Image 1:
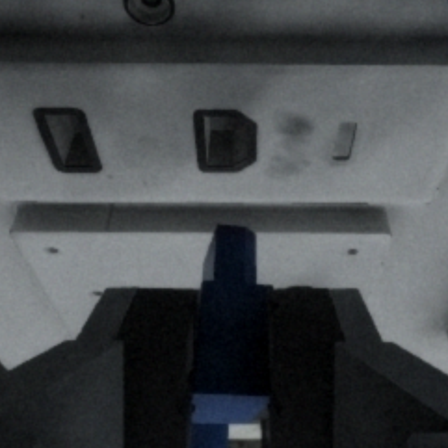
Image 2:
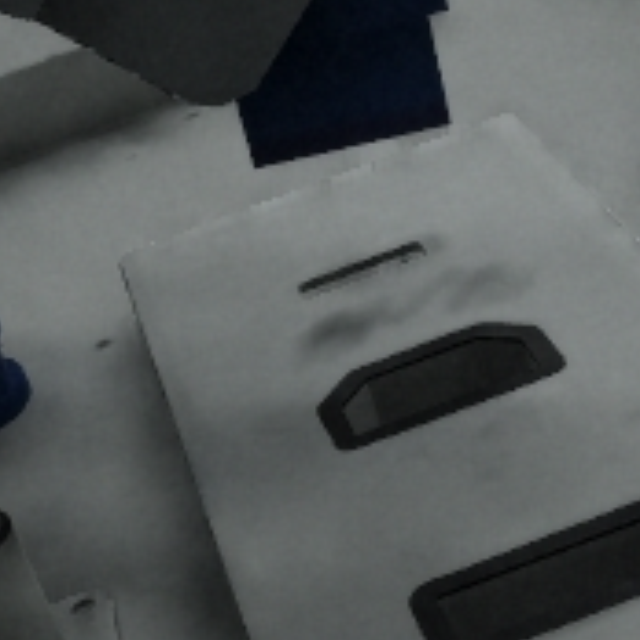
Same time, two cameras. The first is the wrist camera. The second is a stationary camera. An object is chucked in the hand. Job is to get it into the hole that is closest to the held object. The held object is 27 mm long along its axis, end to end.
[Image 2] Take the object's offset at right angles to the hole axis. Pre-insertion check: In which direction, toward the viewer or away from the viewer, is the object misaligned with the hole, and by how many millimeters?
Away from the viewer, 1.7 mm
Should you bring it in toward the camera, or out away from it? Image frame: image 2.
In toward the camera
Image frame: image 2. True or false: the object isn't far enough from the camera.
False
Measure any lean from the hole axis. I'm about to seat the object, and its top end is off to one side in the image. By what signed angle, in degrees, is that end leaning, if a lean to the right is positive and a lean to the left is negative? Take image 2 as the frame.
3°
